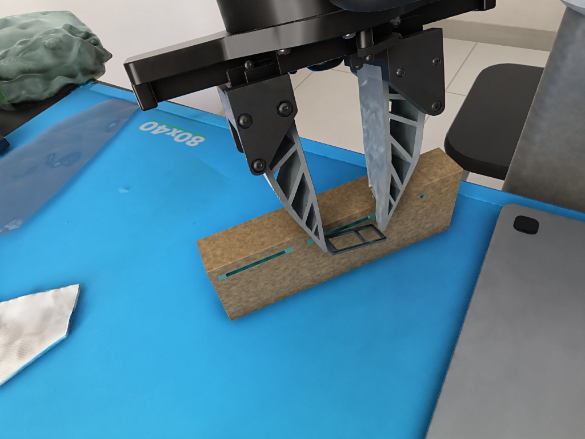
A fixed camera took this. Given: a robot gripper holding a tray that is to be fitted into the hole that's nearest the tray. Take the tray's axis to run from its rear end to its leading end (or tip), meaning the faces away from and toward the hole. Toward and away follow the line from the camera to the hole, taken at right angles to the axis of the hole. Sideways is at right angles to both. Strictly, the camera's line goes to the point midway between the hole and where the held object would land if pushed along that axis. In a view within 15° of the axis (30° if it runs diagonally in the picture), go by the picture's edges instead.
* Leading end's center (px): x=345, y=231
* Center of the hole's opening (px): x=342, y=228
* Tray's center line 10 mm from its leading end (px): x=355, y=242
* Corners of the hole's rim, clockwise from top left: x=314, y=238, x=369, y=215, x=369, y=219, x=314, y=241
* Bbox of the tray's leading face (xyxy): [318, 223, 372, 238]
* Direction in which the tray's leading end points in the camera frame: [-0.35, -0.54, 0.77]
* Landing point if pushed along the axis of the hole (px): x=342, y=225
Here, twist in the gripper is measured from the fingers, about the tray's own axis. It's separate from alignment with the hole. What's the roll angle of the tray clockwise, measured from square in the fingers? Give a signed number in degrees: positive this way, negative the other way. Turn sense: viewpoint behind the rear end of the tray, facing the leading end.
9
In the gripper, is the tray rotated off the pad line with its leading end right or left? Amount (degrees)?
Left, 2°
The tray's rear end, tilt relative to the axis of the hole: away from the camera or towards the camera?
Towards
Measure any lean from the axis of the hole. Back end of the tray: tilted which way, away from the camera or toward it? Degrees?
Toward the camera, 9°
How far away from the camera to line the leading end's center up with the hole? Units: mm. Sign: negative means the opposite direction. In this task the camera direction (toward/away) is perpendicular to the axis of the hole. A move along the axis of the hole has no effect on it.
2.4
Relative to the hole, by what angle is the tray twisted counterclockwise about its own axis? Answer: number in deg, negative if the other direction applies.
-11
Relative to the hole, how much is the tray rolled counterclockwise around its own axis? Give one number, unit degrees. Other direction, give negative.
-11
